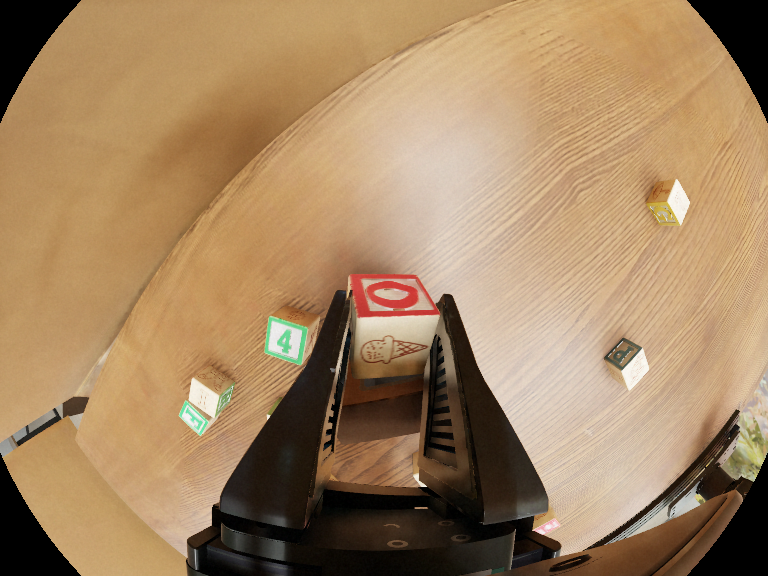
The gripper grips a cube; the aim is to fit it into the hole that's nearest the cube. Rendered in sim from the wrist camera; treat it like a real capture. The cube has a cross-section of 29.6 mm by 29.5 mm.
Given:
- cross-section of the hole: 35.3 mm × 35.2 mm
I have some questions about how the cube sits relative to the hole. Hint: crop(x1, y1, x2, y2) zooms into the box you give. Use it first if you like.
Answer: crop(230, 250, 500, 520)
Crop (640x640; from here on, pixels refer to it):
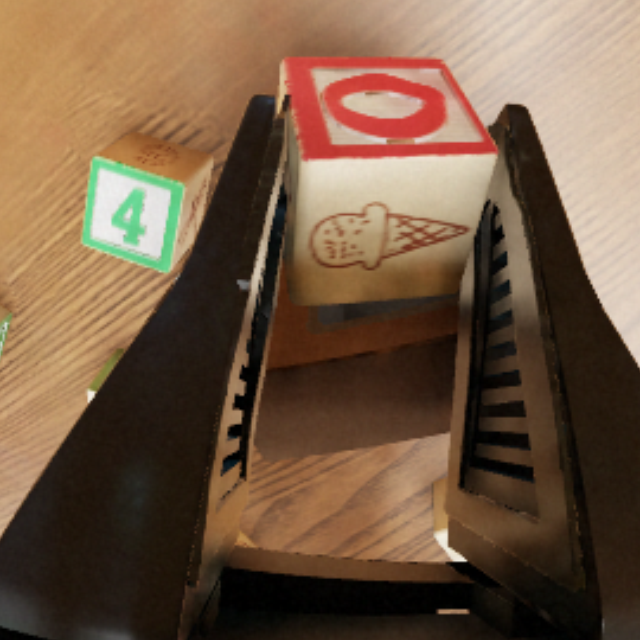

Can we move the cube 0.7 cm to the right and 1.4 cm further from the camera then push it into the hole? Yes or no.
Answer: No. Tilt the cube's rear end 20° to the left and 10° further from the camera, pivoting on its leading end. Roll it 10° clockwise, as seen from its rear end. Then make that move, and push it straight in.

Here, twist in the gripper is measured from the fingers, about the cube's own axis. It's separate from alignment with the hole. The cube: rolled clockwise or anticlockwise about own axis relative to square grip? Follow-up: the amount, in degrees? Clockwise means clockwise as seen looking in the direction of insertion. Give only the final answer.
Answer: anticlockwise, 12°

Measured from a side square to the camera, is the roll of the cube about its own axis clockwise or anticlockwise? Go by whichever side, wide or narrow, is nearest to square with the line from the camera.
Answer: anticlockwise

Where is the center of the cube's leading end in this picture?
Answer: [361, 242]

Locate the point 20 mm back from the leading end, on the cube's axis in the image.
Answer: [375, 153]

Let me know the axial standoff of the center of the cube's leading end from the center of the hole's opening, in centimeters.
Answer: 1.5 cm

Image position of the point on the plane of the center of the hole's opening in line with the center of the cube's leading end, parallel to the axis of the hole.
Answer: [381, 302]
